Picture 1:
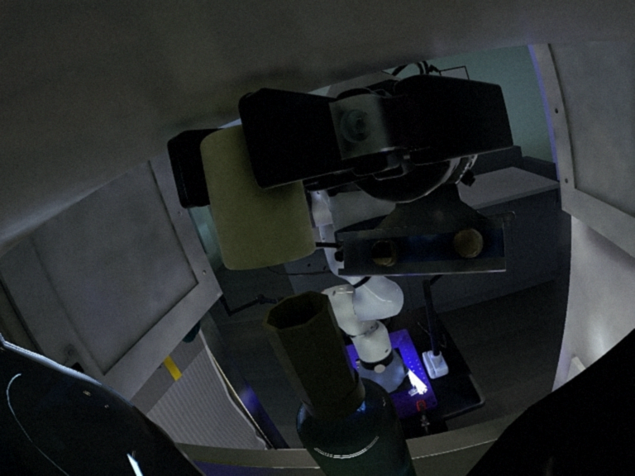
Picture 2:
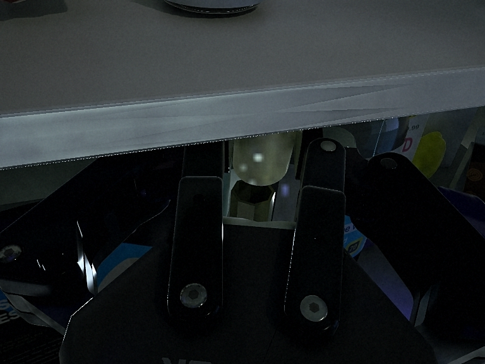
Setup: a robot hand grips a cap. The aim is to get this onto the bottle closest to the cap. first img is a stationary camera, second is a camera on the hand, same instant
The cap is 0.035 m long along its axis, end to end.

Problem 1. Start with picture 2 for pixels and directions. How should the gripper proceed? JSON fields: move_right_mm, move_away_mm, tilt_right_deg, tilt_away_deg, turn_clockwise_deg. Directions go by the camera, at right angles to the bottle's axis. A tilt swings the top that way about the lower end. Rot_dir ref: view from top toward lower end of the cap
{"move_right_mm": -2.0, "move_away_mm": 0.3, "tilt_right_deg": 0, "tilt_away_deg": 14, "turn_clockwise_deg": 0}
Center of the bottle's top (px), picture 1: [295, 309]
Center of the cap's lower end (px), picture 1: [271, 259]
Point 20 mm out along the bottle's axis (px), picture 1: [270, 246]
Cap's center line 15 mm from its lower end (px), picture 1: [260, 205]
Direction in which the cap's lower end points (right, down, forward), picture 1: [0.17, 0.98, 0.10]
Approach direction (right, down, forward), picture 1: [0.30, 0.91, 0.29]
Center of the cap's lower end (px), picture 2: [260, 164]
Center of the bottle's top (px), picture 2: [253, 191]
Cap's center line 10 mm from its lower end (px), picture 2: [262, 149]
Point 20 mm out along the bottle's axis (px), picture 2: [256, 156]
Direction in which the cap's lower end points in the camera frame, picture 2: [-0.04, 0.60, 0.80]
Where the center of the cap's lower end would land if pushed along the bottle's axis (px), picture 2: [257, 191]
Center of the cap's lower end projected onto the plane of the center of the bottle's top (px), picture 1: [290, 308]
